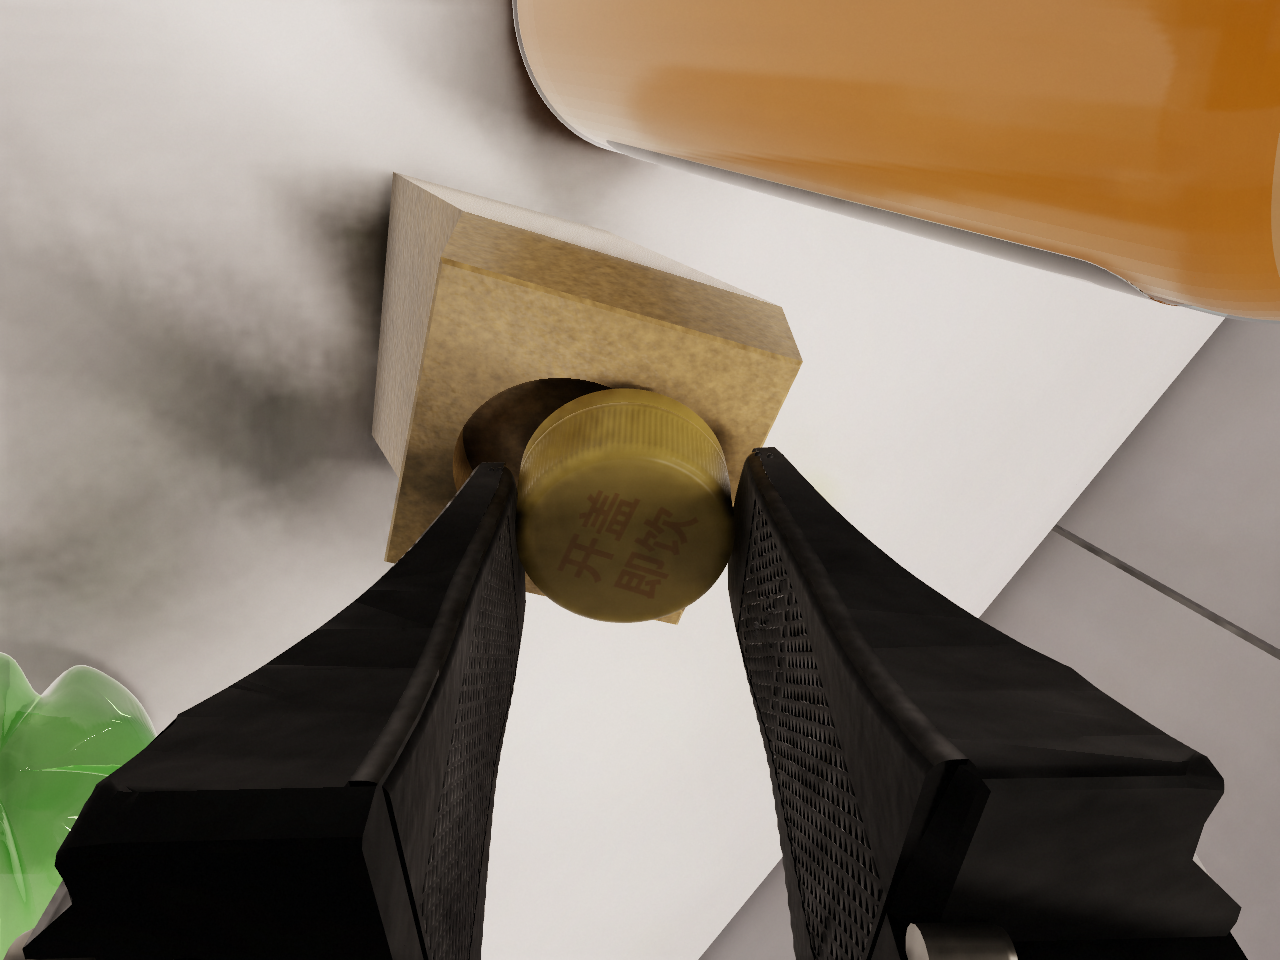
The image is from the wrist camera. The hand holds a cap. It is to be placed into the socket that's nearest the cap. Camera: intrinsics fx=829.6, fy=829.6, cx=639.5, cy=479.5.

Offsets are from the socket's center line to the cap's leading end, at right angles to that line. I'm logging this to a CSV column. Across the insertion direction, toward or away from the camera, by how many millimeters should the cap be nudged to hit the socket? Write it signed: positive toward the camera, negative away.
-2.6
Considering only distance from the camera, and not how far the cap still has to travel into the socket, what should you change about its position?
Move it farther from the camera
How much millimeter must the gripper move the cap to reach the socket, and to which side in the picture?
9.1 mm to the left
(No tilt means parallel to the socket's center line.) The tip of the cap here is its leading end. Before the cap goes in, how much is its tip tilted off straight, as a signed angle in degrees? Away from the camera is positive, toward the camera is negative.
+2°
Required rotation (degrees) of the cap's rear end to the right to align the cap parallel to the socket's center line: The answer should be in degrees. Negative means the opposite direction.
-1
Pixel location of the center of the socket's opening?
x=564, y=476
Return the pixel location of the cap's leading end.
x=623, y=479
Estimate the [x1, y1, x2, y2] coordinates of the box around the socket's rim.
[453, 378, 675, 560]
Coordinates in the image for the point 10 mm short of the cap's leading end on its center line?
x=624, y=517
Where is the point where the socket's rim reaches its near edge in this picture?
x=567, y=378
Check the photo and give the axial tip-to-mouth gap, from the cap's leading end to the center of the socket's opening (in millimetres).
3.8
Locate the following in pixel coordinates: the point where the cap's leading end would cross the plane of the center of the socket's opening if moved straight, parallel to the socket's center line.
x=623, y=465
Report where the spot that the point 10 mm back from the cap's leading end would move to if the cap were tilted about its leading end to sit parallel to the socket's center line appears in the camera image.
x=623, y=519
